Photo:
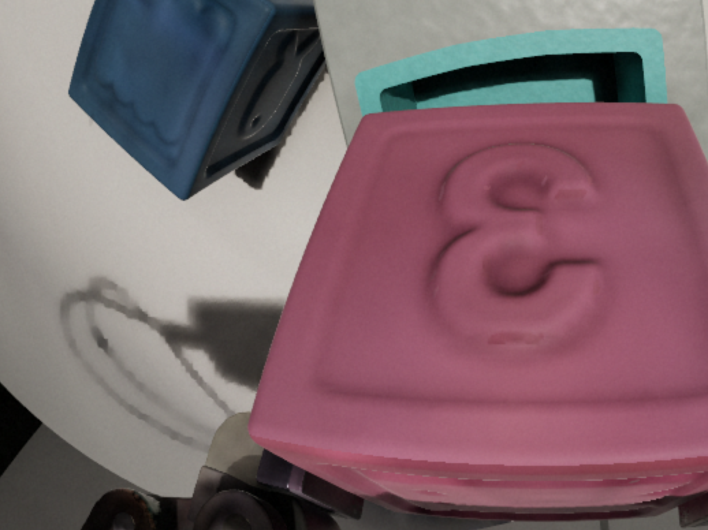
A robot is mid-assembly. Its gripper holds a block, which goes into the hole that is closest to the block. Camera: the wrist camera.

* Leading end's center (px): (526, 215)
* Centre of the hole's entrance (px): (526, 190)
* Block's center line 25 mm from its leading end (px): (525, 327)
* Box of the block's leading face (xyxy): [360, 99, 683, 290]
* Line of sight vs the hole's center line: 20 degrees
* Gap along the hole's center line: 14.4 mm
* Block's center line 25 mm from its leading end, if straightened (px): (528, 282)
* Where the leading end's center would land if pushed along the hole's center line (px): (525, 189)

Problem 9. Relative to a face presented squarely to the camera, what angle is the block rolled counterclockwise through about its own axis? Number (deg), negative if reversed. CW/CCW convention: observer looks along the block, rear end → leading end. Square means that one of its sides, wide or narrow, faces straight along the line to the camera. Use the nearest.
2

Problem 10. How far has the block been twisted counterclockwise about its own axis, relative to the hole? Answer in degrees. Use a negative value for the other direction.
-6

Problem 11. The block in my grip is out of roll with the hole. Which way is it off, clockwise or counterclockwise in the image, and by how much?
Clockwise, by 6°.

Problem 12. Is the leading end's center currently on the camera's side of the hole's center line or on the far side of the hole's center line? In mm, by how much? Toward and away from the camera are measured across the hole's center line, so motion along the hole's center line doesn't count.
0.2 mm to the camera's side

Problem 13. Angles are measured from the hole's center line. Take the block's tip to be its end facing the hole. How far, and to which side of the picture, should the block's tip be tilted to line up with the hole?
2° to the left

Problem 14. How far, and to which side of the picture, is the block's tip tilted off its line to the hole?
2° to the right

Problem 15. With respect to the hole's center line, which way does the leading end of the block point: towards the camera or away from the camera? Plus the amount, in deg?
23 degrees towards

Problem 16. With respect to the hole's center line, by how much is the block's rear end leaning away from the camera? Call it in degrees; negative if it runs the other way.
23
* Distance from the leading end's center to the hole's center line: 0.3 mm
